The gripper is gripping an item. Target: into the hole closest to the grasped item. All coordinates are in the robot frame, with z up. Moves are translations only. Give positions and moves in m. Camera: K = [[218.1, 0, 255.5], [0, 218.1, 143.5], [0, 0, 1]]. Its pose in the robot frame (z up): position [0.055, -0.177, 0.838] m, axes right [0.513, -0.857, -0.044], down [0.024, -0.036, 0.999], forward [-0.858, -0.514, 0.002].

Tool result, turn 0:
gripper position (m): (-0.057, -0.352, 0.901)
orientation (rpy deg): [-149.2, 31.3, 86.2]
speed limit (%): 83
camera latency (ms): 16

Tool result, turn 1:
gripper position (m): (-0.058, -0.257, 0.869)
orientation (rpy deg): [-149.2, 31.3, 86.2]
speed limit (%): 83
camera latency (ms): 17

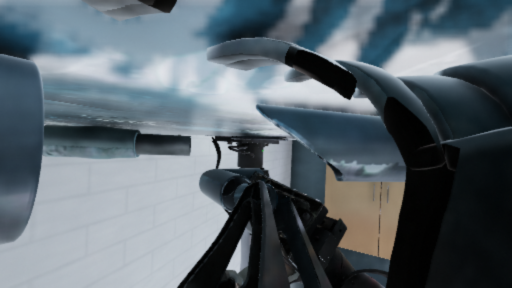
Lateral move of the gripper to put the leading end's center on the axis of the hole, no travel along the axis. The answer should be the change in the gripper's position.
(0.000, 0.002, -0.001)
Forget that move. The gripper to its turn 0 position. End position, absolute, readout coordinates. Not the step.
(-0.057, -0.352, 0.901)
